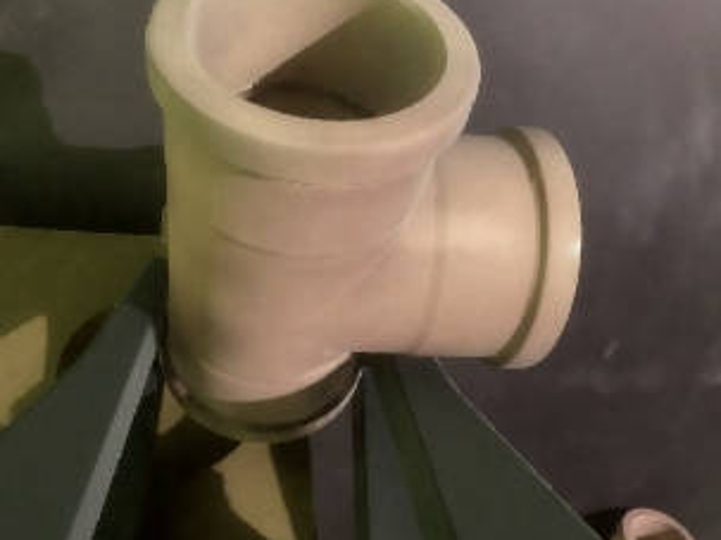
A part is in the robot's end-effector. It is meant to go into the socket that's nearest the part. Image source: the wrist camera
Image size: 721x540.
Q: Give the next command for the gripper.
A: Shift the part 18.5 mm left. Then guide it straight in.
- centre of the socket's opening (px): (158, 381)
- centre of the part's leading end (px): (260, 352)
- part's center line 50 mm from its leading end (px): (296, 153)
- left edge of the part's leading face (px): (159, 346)
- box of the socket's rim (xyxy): [54, 295, 261, 479]
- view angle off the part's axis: 29°
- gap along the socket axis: 16.5 mm
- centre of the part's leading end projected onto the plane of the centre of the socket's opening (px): (253, 390)
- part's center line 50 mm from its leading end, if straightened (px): (294, 155)
